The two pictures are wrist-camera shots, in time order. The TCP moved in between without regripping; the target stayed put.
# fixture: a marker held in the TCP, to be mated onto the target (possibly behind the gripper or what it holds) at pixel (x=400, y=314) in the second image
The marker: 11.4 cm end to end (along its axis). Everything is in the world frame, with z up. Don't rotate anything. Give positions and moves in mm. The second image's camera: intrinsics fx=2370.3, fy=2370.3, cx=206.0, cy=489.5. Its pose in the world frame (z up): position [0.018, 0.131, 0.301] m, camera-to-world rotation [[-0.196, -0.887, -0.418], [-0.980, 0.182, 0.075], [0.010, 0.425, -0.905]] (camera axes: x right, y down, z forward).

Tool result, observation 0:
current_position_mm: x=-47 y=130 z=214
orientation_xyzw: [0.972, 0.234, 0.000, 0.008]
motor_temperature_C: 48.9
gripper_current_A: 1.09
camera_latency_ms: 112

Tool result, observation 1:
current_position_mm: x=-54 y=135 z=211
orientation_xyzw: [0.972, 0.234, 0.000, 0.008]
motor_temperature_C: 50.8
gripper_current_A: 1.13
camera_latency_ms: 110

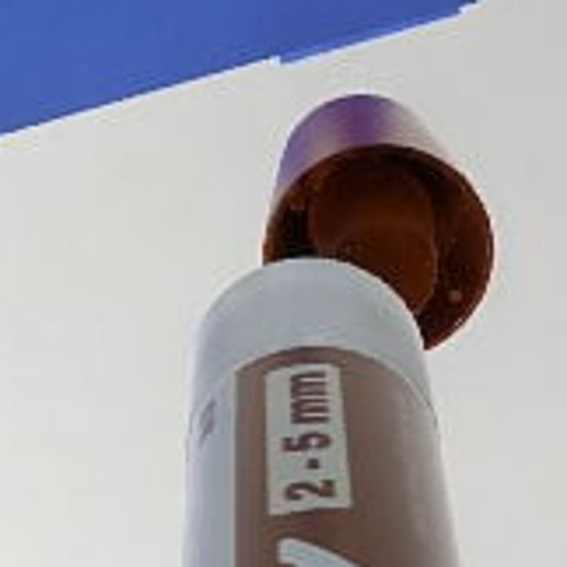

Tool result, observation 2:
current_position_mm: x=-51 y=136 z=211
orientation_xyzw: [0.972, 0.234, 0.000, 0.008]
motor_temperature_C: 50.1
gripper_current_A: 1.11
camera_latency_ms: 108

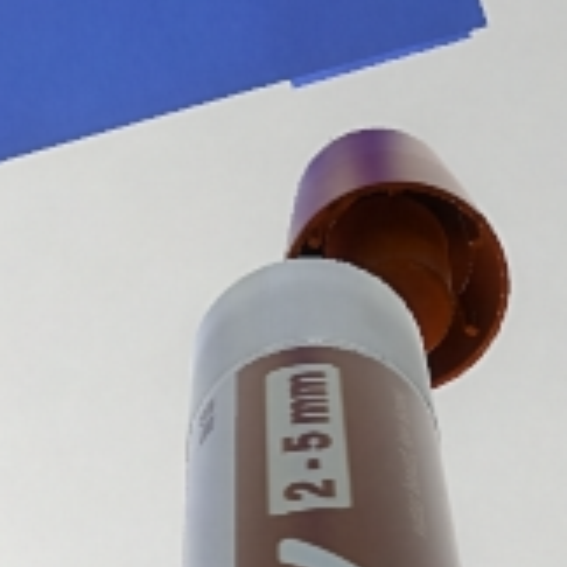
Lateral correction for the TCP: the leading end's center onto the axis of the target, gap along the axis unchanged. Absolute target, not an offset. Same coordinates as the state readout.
x=-53 y=128 z=211
